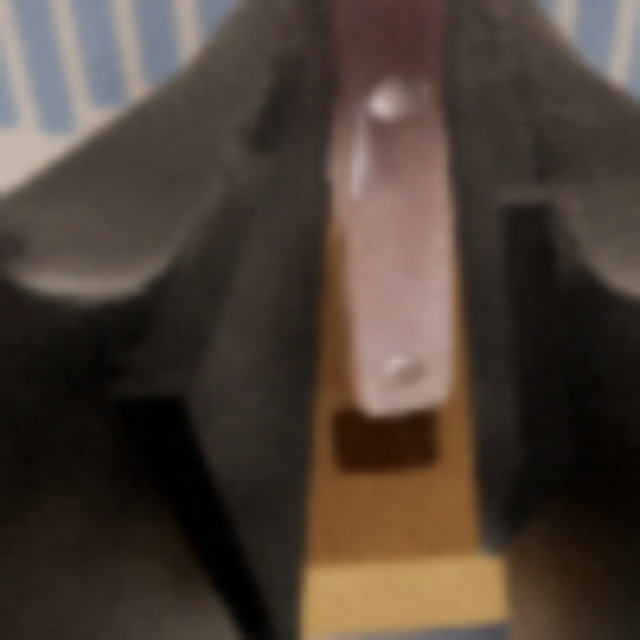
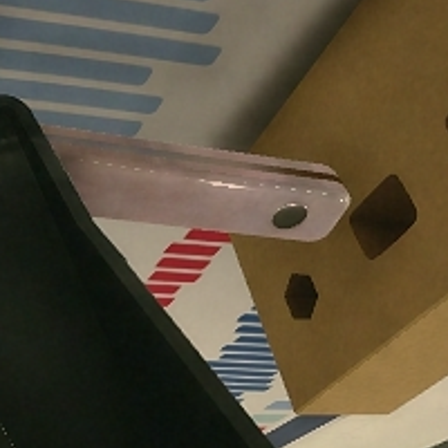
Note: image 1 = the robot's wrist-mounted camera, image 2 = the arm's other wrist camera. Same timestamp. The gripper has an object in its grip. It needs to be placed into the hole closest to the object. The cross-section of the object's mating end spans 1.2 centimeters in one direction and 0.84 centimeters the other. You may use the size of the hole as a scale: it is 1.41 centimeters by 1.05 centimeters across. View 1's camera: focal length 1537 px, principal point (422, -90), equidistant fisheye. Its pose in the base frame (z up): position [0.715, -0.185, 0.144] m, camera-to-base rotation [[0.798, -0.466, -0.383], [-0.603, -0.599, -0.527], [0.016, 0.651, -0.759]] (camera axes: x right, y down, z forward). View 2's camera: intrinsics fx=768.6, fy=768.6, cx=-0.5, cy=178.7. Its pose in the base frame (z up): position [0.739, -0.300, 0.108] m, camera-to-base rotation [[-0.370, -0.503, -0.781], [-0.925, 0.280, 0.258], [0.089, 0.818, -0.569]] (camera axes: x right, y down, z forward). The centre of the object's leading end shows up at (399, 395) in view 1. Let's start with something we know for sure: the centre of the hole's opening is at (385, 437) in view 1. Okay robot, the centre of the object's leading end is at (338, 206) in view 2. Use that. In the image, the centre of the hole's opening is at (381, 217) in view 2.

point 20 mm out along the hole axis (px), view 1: (384, 356)
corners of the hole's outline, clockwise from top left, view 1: (329, 407), (435, 399), (443, 467), (334, 476)
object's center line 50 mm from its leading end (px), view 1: (390, 118)
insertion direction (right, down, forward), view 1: [-0.01, 0.76, 0.65]
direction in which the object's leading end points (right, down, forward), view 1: [0.01, 0.79, 0.61]
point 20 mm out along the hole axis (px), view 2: (283, 209)
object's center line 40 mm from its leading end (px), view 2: (119, 178)
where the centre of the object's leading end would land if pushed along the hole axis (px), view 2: (388, 210)
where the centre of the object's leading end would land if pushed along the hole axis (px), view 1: (400, 435)
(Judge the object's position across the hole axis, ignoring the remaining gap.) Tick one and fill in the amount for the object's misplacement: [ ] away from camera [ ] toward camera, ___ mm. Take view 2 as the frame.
Toward camera, 1.4 mm
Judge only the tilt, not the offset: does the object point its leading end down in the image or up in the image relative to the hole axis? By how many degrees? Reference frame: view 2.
down, 2°
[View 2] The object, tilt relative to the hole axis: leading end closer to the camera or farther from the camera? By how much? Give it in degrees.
closer, 2°
